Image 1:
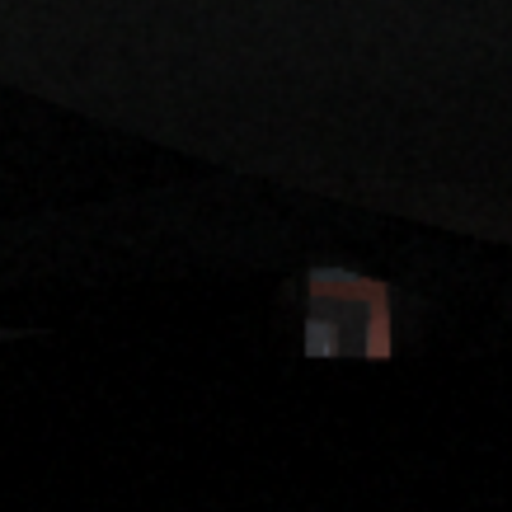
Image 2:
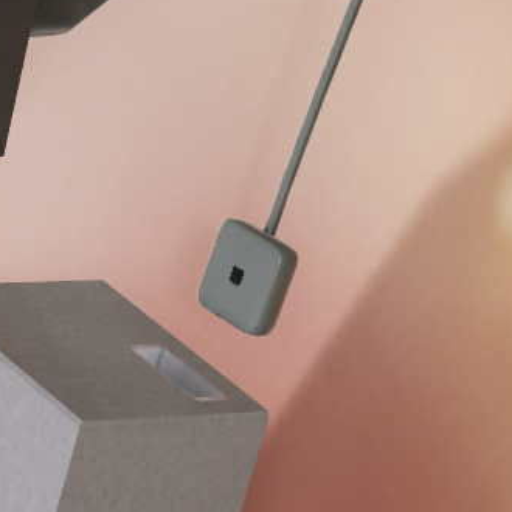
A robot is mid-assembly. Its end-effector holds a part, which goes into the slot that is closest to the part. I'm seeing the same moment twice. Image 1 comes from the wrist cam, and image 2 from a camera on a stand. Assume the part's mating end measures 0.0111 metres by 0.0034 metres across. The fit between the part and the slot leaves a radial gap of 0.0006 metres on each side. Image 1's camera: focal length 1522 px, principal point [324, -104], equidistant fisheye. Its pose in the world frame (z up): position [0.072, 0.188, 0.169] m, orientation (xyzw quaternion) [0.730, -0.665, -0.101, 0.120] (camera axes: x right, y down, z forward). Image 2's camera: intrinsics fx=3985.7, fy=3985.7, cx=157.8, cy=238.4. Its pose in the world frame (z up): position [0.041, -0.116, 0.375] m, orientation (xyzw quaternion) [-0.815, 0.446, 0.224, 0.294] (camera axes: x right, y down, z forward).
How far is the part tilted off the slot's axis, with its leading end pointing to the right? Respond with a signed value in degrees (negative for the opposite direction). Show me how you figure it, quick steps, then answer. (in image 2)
Leading end at [230, 322]
30 mm back along its center line: [323, 77]
If it were straight, that would be at [301, 78]
The difference has a component of 21.1 px to the right
At about 9.04 px/mm, that's 21.1 / 9.04 = 2.3 mm
Its back end leans asin(2.3 / 30) = 4° that way, so its leading end points to the left
Answer: -4

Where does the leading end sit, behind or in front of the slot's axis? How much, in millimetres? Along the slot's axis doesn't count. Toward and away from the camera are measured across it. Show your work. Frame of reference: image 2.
Image 2: leading end at [230, 322], slot at [178, 372]
Image 1: leading end at [310, 272], slot at [269, 335]
Let g be the gap along the axis, d the offset away from image 2's camera, and s the offset to the right in image 2
s ≈ 4.1 mm
In image 2 it looks 7.1 mm out along the axis: 0.93 g + 0.38 d = 7.1
In image 1 it looks 3.3 mm across the axis (right is positive): -0.74 d + 0.67 s = 3.3
Solving: g = 7.9 mm, d = -0.7 mm
Answer: In front, 0.7 mm

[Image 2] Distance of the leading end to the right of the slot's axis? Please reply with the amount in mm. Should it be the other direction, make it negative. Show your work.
Leading end at [230, 322], slot at [178, 372]
Gap along the axis ≈ 7.9 mm
Pushed straight in, it lands at [212, 384]
Its miss has a component of 36.4 px to the right
Scale that way ≈ 8.8 px/mm
Offset = 36.4 / 8.8 = 4.1 mm
Answer: 4.1

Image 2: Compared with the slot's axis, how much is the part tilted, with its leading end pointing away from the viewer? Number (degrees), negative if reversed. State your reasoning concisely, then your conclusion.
If it were straight, the part would be seen about 69° from end-on
It's seen about 76° from end-on
Its back end leans 76 - 69 = 7° away from the viewer, so its leading end points toward the viewer
Answer: -7

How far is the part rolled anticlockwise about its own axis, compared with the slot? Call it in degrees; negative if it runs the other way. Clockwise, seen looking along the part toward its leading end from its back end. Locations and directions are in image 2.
3

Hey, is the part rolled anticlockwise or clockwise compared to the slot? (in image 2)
Anticlockwise
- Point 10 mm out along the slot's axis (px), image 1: [276, 277]
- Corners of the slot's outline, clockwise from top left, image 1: [212, 311], [330, 324], [328, 359], [207, 346]
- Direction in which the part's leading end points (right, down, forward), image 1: [-0.06, 0.86, 0.50]
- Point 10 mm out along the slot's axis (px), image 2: [200, 293]
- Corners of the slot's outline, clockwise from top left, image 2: [132, 348], [163, 347], [224, 396], [193, 397]
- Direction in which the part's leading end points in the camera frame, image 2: [-0.34, 0.91, 0.23]
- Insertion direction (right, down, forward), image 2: [-0.25, 0.90, 0.35]
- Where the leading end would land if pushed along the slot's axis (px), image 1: [303, 318]

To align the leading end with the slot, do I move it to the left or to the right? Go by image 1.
Left

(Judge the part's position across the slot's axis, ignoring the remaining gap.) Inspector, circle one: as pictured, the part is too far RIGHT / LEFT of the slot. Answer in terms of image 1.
Right
